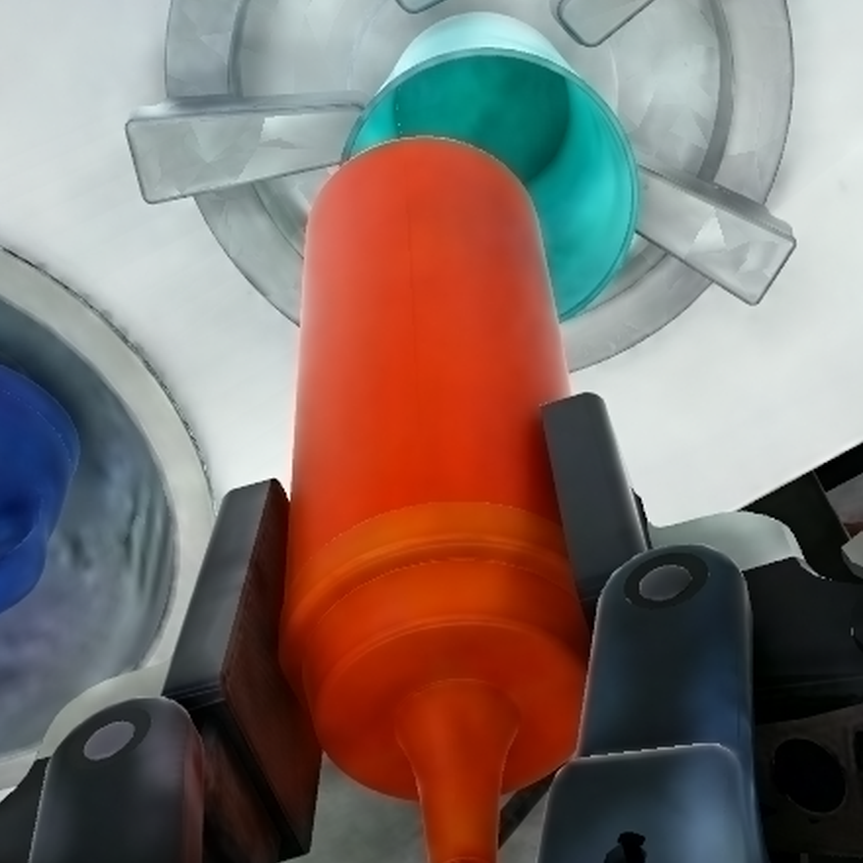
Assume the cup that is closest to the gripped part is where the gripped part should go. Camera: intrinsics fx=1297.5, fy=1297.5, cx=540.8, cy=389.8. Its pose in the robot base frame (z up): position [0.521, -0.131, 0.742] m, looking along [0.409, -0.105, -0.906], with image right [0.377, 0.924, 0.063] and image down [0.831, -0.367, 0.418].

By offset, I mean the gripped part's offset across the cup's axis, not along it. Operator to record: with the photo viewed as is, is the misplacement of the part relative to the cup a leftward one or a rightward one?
Leftward
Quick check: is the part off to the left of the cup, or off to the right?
It's off to the left.
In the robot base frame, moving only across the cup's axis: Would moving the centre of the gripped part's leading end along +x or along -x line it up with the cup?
+x
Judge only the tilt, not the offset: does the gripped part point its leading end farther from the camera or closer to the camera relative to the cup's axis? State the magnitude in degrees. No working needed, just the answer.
closer, 12°
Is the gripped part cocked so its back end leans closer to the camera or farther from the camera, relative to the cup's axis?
farther
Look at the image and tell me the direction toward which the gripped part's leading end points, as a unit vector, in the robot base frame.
[-0.22, 0.03, -0.97]
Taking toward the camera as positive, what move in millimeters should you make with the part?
3.0 mm
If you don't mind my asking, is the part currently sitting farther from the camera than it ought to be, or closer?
farther
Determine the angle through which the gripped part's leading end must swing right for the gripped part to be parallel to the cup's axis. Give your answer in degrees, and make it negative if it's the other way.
3
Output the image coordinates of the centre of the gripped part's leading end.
[423, 238]
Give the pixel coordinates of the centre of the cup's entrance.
[489, 201]
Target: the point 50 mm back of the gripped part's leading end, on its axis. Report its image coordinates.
[440, 444]
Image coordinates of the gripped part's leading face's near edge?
[421, 132]
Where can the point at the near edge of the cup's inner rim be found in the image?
[488, 54]
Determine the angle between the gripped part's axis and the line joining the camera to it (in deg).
31°
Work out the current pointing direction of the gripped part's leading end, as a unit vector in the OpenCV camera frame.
[-0.11, -0.60, 0.79]
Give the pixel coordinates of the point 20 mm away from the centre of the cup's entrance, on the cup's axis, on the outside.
[493, 240]
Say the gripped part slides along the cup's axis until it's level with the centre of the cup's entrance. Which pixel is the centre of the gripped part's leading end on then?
[424, 220]
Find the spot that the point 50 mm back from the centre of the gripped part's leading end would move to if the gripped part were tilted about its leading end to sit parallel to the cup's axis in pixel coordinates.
[415, 369]
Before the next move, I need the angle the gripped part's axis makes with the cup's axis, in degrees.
13°
